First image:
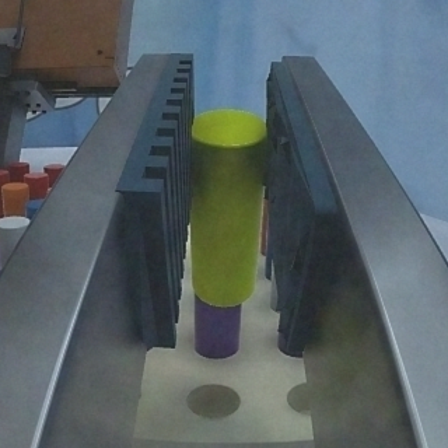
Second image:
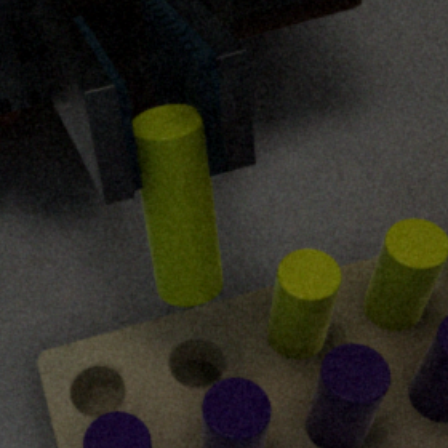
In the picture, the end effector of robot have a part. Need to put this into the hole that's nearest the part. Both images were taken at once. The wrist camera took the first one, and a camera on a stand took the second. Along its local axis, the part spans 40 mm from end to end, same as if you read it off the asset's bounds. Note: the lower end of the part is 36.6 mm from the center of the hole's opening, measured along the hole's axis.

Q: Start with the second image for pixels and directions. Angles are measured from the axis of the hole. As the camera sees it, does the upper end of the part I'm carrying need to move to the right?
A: Yes
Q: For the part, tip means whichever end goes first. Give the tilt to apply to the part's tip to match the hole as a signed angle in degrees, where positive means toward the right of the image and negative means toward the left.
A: -7°
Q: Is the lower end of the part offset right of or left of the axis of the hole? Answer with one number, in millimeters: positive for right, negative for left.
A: -1.7
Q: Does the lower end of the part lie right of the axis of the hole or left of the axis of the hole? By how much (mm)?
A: left, 1.7 mm
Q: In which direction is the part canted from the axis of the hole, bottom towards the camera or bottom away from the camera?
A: towards
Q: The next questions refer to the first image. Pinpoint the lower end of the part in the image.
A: (223, 283)
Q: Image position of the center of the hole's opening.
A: (213, 400)
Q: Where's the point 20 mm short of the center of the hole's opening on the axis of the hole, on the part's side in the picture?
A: (214, 342)
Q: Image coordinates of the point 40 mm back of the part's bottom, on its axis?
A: (228, 127)
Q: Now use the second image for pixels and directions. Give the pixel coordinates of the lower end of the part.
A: (190, 287)
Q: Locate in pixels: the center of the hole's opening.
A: (196, 362)
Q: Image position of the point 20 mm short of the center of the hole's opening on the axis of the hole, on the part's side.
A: (197, 323)
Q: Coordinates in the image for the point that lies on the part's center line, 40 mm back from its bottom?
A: (166, 121)
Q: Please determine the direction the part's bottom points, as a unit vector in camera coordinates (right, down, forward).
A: [0.19, 0.78, 0.60]
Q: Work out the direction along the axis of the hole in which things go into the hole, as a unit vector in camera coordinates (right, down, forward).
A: [0.11, 0.52, 0.85]
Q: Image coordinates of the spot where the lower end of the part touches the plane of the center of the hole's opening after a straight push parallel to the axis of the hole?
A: (190, 364)
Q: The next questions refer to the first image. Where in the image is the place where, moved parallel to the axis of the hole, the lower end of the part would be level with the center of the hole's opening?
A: (220, 400)
